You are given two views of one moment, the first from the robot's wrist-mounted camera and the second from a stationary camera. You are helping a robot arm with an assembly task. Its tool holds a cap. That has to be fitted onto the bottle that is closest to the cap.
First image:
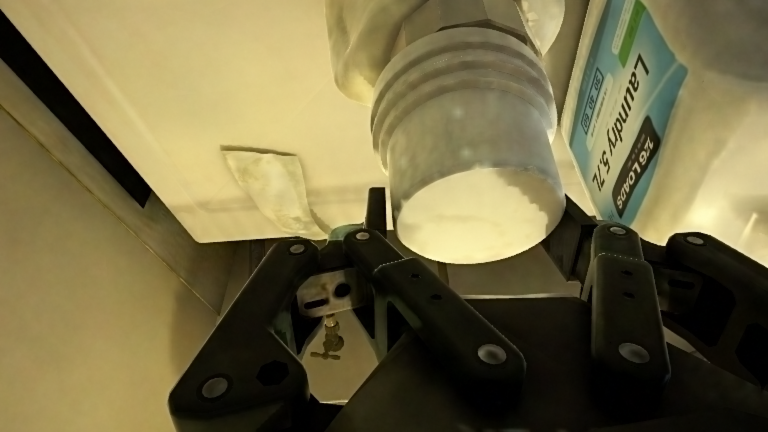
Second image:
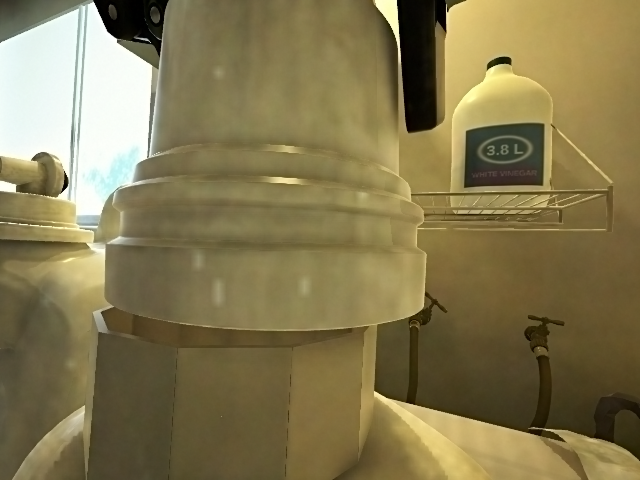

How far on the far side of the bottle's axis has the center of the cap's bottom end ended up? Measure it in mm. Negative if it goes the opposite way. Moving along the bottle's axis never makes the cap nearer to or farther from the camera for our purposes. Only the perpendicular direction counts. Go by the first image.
3.1
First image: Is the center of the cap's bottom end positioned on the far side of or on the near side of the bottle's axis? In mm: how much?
Far side, 3.1 mm
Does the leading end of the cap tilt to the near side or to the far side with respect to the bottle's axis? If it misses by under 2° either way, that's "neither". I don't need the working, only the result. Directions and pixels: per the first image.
neither
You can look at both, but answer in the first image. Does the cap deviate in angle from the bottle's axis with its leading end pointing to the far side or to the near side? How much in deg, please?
0°
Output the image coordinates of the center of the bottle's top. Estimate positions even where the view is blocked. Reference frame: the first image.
[466, 93]
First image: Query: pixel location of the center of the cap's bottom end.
[456, 106]
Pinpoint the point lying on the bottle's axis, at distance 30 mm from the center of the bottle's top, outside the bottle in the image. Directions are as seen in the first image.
[477, 141]
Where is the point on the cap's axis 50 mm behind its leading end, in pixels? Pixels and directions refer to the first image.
[472, 194]
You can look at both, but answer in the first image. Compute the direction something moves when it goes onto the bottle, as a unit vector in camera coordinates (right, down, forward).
[-0.02, -0.80, 0.60]
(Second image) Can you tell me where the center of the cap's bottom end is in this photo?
[273, 294]
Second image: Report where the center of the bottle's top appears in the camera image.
[249, 306]
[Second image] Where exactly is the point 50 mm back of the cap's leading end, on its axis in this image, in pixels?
[284, 107]
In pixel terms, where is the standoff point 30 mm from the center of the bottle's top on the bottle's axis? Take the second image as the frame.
[255, 190]
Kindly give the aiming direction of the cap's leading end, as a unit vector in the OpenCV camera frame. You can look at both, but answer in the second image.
[-0.05, 1.00, -0.03]
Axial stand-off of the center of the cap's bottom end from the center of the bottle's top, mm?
3.1 mm
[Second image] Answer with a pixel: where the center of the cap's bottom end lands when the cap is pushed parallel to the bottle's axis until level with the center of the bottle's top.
[273, 305]
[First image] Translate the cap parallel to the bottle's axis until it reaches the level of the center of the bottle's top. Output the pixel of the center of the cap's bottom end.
[456, 102]
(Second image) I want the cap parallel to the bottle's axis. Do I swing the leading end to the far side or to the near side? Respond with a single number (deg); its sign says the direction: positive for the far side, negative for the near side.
-1
